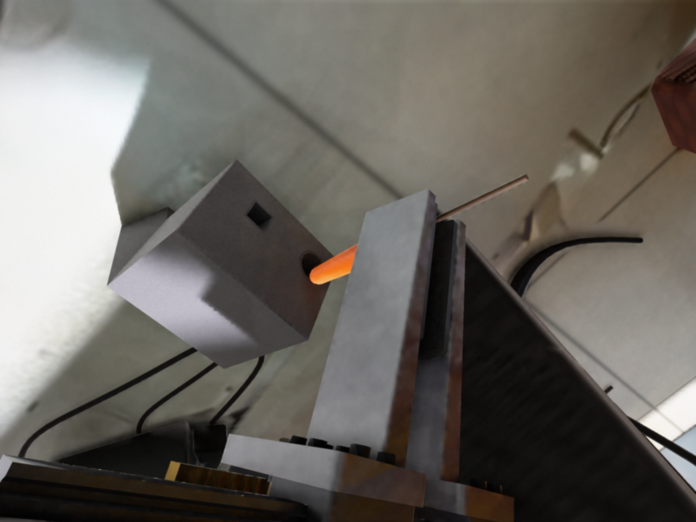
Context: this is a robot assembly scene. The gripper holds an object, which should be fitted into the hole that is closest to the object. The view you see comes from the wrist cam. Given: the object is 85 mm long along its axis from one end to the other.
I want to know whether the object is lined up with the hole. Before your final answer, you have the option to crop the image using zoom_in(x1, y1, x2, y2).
zoom_in(280, 230, 380, 330)
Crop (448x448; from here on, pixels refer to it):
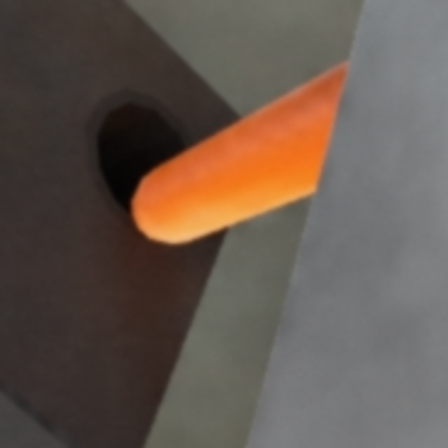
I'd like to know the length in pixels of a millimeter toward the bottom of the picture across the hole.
11.1
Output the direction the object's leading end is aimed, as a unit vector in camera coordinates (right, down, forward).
[-0.73, 0.35, 0.59]
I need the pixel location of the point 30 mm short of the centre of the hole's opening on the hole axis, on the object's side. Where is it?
(399, 41)
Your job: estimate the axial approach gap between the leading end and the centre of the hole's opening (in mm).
1.8 mm
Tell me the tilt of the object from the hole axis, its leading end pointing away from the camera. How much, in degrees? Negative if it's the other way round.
0
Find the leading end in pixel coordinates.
(152, 213)
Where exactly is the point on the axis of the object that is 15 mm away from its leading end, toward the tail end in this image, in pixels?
(276, 155)
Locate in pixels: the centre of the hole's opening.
(147, 165)
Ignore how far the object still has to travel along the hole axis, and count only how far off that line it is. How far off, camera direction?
4.2 mm too close to the camera.
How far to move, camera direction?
4.2 mm away from the camera.
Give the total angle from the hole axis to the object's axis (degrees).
0°
